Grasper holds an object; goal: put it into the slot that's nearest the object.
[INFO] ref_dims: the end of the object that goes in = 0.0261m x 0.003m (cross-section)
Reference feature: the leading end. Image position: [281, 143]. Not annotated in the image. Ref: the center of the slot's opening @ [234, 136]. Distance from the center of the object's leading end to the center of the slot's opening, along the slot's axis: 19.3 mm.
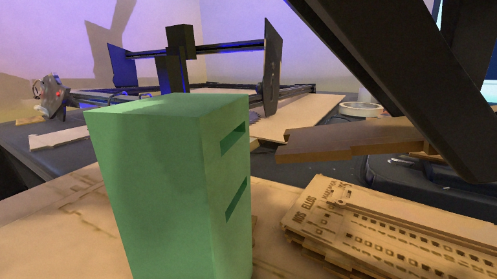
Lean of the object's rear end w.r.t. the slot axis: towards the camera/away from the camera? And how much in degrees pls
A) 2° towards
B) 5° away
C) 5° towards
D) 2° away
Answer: C
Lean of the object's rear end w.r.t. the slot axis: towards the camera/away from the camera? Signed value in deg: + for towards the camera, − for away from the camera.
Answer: 5
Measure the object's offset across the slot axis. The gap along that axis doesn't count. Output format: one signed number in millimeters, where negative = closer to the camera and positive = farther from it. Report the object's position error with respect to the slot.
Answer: -5.7
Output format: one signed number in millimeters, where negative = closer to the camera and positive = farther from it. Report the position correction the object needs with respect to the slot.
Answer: 5.7
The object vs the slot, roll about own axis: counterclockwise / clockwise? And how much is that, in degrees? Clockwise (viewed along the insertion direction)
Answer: 0°
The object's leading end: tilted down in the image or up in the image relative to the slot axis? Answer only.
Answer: down
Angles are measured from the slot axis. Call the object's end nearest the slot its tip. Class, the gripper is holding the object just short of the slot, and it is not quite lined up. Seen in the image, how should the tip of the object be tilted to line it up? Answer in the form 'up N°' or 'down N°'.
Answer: up 10°
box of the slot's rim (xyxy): [219, 120, 245, 157]
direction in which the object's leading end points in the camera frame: [-0.93, 0.10, 0.34]
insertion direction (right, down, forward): [-0.96, -0.07, 0.27]
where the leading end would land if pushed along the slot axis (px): [229, 139]
